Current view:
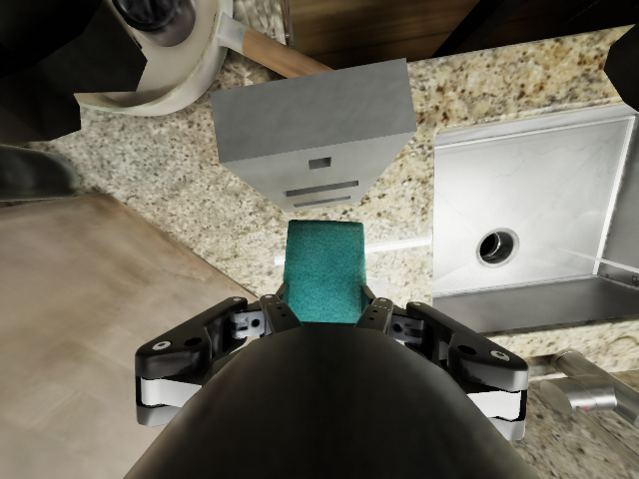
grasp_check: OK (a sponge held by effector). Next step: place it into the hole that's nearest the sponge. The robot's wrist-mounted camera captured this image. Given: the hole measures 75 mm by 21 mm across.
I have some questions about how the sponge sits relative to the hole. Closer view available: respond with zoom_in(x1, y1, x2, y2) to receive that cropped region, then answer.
zoom_in(230, 130, 420, 320)
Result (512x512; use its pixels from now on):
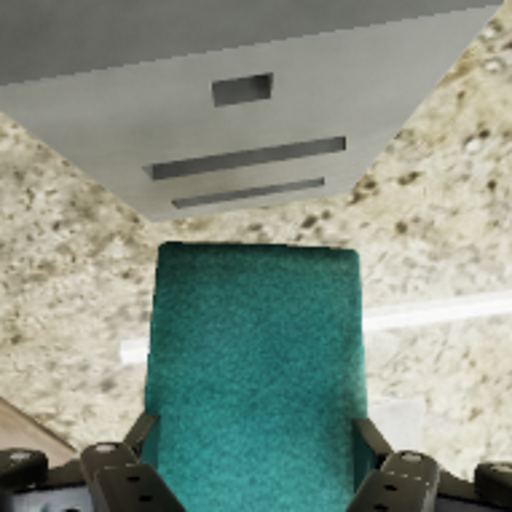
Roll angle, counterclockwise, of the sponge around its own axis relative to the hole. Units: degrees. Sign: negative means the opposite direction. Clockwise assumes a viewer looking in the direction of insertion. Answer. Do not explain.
-3
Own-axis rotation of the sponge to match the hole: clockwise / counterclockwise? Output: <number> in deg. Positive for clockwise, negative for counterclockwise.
-3
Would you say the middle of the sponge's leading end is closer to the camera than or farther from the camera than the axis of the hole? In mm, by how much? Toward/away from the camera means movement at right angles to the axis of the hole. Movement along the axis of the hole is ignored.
Hard to tell from this view: somewhere between 9.0 mm closer and 6.0 mm farther. I'd look again from closer, or from another side.
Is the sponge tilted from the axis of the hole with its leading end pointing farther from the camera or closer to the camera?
Farther
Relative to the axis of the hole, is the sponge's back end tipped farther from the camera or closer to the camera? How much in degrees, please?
Closer, 15 degrees
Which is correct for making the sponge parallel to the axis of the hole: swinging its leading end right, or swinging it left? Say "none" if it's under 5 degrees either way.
Left
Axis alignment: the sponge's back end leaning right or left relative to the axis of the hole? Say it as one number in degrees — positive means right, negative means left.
-9
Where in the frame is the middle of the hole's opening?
(247, 158)
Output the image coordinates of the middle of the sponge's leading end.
(261, 251)
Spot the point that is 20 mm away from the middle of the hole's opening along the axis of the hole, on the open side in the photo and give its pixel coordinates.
(255, 212)
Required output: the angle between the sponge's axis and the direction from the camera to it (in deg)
70 degrees
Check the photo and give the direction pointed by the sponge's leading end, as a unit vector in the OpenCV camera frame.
[0.02, -0.96, 0.26]
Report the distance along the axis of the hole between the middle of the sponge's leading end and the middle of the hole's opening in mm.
34.1 mm
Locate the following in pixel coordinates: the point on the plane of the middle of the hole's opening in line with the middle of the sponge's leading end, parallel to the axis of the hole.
(247, 158)
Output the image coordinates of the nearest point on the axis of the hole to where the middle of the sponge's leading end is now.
(261, 250)
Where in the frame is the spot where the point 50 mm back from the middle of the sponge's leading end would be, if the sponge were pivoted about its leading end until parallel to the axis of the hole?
(281, 387)
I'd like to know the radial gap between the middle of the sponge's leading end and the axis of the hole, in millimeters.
0.6 mm
